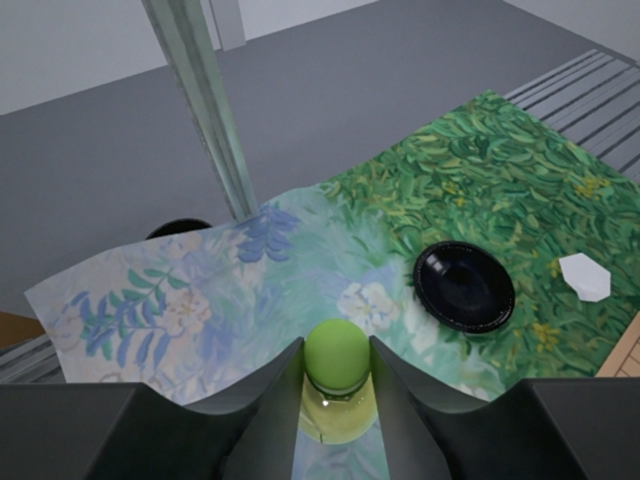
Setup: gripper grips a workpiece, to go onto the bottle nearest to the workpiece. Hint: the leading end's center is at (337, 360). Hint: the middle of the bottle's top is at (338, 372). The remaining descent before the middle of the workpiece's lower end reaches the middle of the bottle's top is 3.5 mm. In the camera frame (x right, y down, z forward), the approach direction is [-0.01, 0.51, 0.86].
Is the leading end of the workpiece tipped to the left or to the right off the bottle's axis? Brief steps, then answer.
Leading end at (337, 360)
10 mm back along its center line: (337, 356)
If it were straight, that would be at (338, 356)
The difference has a component of 1.7 px to the left
At about 2.18 px/mm, that's 1.7 / 2.18 = 0.8 mm
Its upper end leans asin(0.8 / 10) = 5° that way, so its leading end points to the right
Final answer: right
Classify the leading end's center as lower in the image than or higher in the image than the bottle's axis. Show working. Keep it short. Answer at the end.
Leading end at (337, 360), bottle at (338, 372)
Gap along the axis ≈ 3.5 mm
Pushed straight on, it lands at (337, 361)
Its miss has a component of 10.8 px toward the top of the picture
Scale that way ≈ 2.19 px/mm
Offset = 10.8 / 2.19 = 4.9 mm
Final answer: higher
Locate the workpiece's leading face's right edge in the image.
(371, 359)
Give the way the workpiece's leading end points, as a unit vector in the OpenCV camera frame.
[0.07, 0.53, 0.85]
